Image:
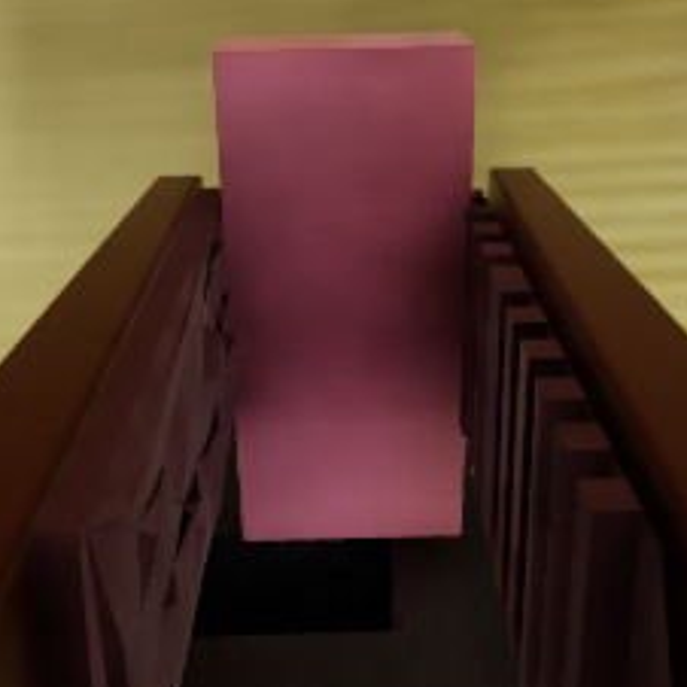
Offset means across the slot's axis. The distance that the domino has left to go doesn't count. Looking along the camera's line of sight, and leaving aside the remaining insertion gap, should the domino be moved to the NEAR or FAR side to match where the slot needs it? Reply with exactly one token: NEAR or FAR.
NEAR
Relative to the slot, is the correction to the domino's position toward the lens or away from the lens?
Toward the lens
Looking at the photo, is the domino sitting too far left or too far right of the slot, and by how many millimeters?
Too far right, 8 mm
